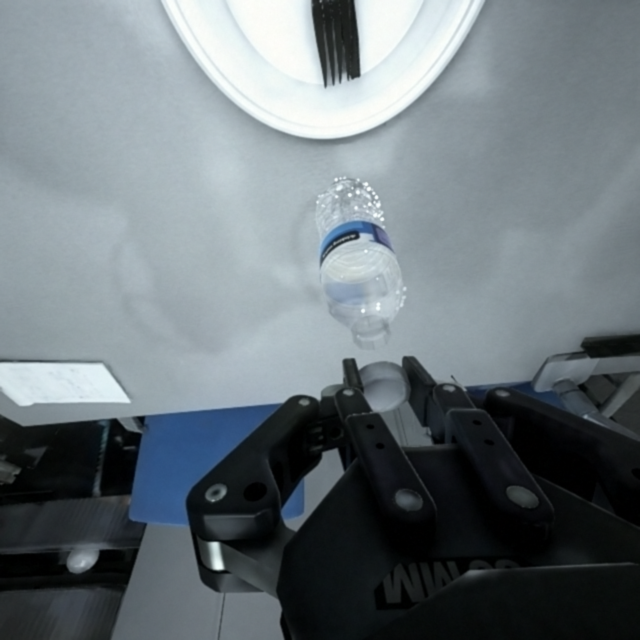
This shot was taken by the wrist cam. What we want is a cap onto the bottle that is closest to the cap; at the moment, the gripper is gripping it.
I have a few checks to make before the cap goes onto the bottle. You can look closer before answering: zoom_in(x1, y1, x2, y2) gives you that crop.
zoom_in(310, 300, 440, 430)
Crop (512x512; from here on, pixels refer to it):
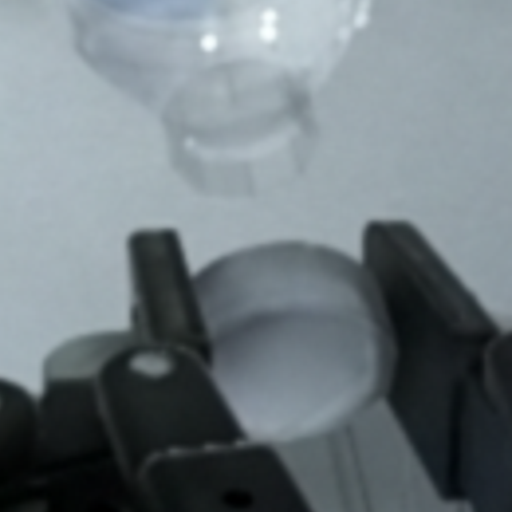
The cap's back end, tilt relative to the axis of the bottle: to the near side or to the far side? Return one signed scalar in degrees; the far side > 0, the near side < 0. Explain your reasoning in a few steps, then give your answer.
Leading end at [274, 309]
10 mm back along its center line: [287, 367]
If it were straight, that would be at [286, 372]
The difference has a component of 4.1 px to the near side
At about 3.78 px/mm, that's 4.1 / 3.78 = 1.1 mm
Its back end leans asin(1.1 / 10) = 6° that way, so its leading end points to the far side
Final answer: -6
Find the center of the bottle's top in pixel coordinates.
[244, 153]
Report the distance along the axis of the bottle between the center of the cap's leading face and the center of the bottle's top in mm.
31.3 mm
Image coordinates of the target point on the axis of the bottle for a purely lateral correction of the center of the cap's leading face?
[278, 318]
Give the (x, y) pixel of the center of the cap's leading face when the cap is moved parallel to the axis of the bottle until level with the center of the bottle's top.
[240, 143]
